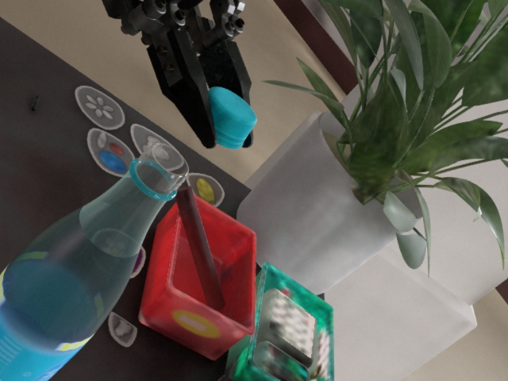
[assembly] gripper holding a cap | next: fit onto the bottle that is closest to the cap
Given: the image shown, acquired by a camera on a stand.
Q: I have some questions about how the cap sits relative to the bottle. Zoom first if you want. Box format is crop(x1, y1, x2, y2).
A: crop(130, 70, 260, 200)
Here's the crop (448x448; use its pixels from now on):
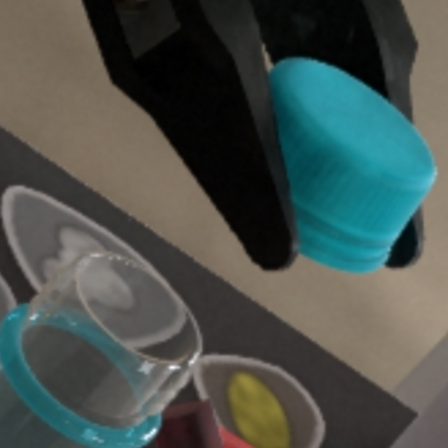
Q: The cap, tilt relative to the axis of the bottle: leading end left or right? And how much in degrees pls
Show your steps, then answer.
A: Leading end at (296, 203)
10 mm back along its center line: (332, 153)
If it were straight, that would be at (336, 158)
The difference has a component of 5.1 px left
At about 6.66 px/mm, that's 5.1 / 6.66 = 0.8 mm
Its tail end leans asin(0.8 / 10) = 5° that way, so its leading end points right
So: 5 degrees right
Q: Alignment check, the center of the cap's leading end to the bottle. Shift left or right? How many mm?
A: 8.1 mm left
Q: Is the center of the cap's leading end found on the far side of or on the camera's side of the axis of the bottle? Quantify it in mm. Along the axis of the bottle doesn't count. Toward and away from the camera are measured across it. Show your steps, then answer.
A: Leading end at (296, 203), bottle at (136, 309)
Gap along the axis ≈ 25.5 mm
Pushed straight on, it lands at (201, 313)
Its miss has a component of 38.3 px away from the camera
Scale that way ≈ 3.18 px/mm
Offset = 38.3 / 3.18 = 12.0 mm
So: 12.0 mm to the far side
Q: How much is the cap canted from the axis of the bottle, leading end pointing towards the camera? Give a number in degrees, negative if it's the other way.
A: 3
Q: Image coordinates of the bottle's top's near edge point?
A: (109, 340)
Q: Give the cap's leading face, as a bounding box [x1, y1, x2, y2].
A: [206, 133, 384, 275]
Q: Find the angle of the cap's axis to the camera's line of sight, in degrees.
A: 67
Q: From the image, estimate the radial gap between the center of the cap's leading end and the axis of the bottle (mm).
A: 14.5
